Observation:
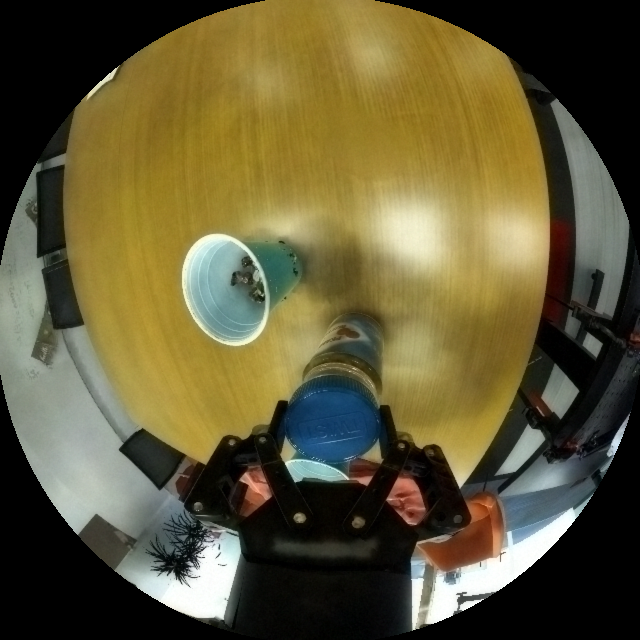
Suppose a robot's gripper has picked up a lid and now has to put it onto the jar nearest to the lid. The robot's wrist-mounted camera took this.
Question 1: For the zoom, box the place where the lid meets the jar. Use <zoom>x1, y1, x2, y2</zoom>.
<zoom>260, 330, 420, 490</zoom>
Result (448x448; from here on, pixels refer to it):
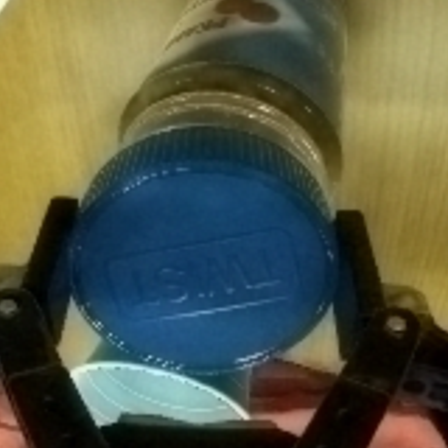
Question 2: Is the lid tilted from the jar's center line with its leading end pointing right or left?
left
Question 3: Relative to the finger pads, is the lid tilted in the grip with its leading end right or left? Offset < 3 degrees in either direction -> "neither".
neither
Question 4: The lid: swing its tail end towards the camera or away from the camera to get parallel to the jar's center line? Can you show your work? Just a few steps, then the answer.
Leading end at x=203, y=240
10 mm back along its center line: x=203, y=260
If it were straight, that would be at x=195, y=266
The difference has a component of 6.3 px towards the camera
At about 2.27 px/mm, that's 6.3 / 2.27 = 2.8 mm
Its tail end leans asin(2.8 / 10) = 16° that way, so its leading end points away from the camera
=> away
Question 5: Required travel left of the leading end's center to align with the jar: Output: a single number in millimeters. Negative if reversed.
0.6
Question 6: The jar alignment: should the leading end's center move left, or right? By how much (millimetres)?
0.6 mm left
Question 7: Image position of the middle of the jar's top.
x=211, y=209
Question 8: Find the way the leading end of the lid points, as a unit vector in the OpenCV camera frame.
[0.08, -0.16, 0.98]
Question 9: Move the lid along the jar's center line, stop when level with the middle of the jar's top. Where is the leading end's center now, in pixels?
x=213, y=211
